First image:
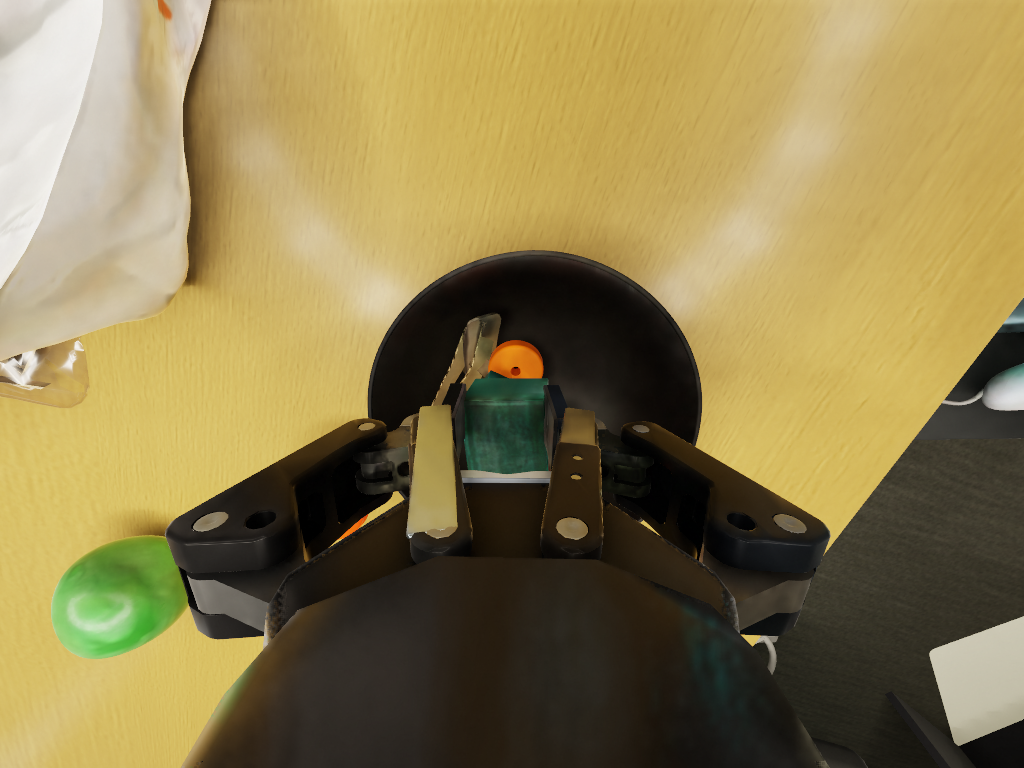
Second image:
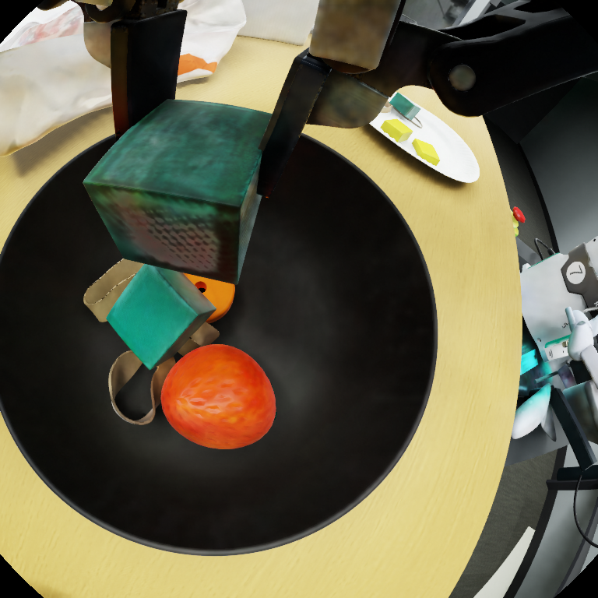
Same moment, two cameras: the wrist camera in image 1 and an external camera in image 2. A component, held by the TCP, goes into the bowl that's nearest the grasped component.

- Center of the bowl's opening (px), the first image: x=530, y=426
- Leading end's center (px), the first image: x=514, y=414
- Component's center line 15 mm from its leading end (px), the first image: x=511, y=427
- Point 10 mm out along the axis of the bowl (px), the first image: x=530, y=436
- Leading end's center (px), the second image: x=197, y=219
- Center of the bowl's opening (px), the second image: x=210, y=259
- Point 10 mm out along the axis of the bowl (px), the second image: x=210, y=241
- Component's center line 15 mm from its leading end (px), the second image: x=194, y=182
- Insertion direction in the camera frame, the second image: [-0.29, 0.37, 0.88]
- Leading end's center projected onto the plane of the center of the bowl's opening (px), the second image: x=197, y=228
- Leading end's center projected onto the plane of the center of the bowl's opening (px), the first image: x=514, y=409

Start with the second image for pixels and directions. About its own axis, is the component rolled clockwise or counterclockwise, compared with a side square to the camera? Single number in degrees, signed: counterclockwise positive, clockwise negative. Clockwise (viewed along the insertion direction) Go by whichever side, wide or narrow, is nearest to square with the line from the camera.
-23.5

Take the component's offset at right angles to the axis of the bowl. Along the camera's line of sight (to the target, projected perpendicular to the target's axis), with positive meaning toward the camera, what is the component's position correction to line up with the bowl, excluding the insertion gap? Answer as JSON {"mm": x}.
{"mm": 11.8}

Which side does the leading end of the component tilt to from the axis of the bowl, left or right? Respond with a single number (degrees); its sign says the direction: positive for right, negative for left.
+2.4

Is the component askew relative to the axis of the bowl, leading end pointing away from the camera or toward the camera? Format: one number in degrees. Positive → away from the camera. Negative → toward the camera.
-2.7

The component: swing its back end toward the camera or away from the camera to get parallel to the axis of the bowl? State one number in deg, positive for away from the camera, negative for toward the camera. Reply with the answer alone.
-2.7

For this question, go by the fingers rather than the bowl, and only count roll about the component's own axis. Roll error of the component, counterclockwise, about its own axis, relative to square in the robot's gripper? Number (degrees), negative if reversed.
+5.0

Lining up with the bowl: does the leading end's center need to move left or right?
Right

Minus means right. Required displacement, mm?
-3.9 mm

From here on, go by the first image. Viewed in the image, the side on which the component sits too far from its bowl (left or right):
Left

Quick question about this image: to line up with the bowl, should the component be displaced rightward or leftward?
It should be displaced rightward.

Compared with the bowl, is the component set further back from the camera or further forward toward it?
Further forward
